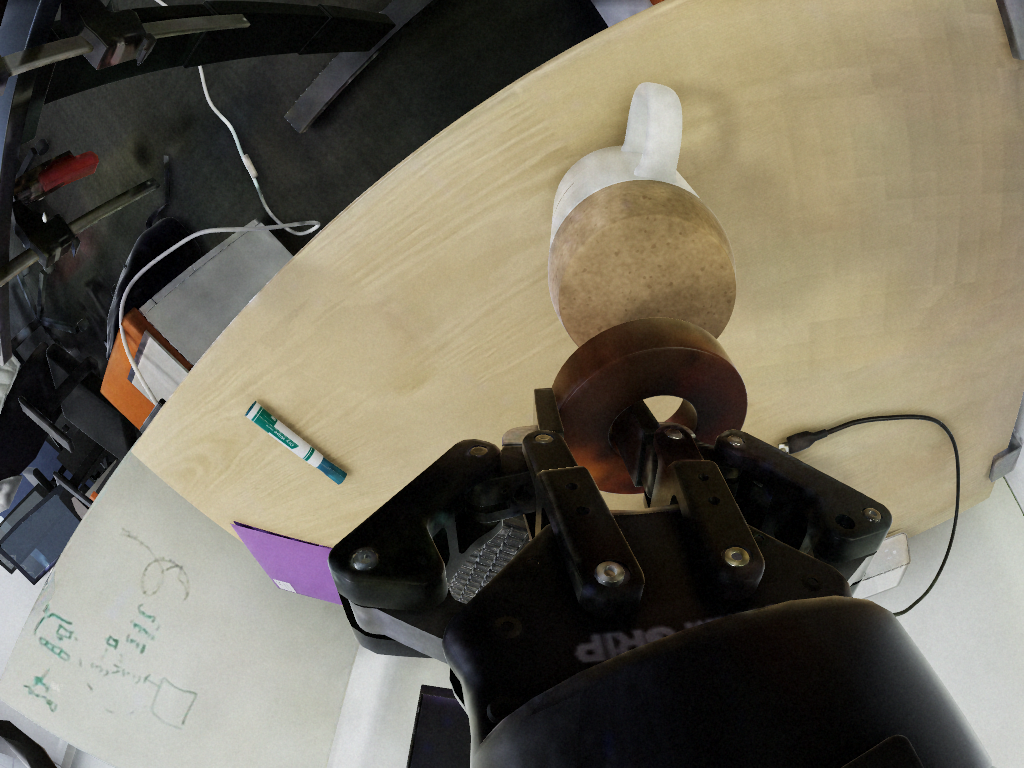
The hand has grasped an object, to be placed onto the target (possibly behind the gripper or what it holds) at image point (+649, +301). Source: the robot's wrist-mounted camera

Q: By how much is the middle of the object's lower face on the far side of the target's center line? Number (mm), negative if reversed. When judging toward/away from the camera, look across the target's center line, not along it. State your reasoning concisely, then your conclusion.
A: Leading end at [642, 398], target at [649, 301]
Gap along the axis ≈ 28.1 mm
Pushed straight on, it lands at [636, 356]
Its miss has a component of 51.3 px to the far side
Scale that way ≈ 1.95 px/mm
Offset = 51.3 / 1.95 = 26.3 mm
So: 26.3
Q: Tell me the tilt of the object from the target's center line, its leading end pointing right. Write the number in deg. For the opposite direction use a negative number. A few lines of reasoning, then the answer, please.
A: Leading end at [642, 398]
10 mm back along its center line: [648, 415]
If it were straight, that would be at [645, 415]
The difference has a component of 3.4 px right
At about 2.59 px/mm, that's 3.4 / 2.59 = 1.3 mm
Its back end leans asin(1.3 / 10) = 7° that way, so its leading end points left
So: -7
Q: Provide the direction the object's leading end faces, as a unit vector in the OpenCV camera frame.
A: [-0.01, -0.63, 0.78]
